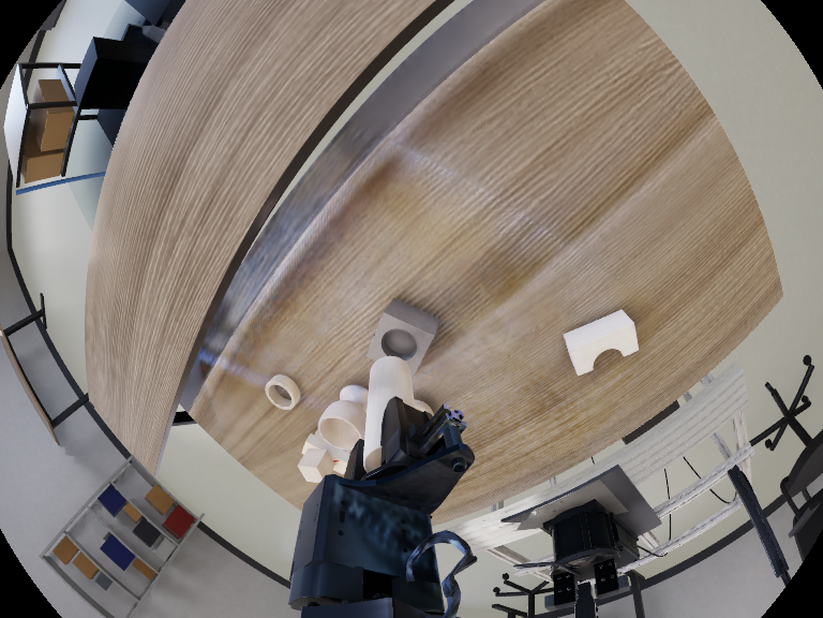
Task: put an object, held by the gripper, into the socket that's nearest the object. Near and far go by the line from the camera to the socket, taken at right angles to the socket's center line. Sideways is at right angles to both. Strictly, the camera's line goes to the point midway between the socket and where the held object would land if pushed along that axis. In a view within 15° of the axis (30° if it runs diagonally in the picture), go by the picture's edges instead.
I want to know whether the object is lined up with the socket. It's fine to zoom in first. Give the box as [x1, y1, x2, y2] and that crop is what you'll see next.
[330, 300, 460, 430]
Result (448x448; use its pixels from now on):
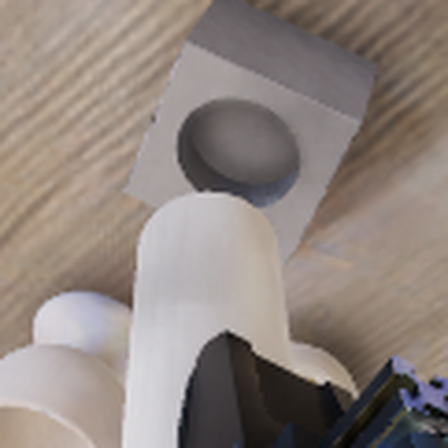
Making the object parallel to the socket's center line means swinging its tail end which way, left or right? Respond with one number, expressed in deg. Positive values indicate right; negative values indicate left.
-13
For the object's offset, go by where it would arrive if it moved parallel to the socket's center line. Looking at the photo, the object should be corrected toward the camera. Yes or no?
Yes
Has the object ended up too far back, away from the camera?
Yes
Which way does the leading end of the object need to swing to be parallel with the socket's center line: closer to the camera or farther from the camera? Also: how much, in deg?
closer, 9 degrees
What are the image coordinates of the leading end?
(208, 253)
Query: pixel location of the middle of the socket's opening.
(237, 155)
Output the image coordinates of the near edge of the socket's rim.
(260, 104)
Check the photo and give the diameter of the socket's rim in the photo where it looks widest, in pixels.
128 px
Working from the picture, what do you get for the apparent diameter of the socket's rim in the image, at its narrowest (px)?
108 px
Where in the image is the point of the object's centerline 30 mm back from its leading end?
(210, 332)
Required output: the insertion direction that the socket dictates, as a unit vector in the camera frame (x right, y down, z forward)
[0.19, -0.38, 0.91]
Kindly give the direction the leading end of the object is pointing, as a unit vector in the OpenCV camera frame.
[-0.07, -0.33, 0.94]
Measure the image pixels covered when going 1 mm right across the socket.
4.1
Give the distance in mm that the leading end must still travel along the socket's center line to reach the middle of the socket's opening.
38.3 mm
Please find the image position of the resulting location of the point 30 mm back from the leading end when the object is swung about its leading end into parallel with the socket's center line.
(170, 337)
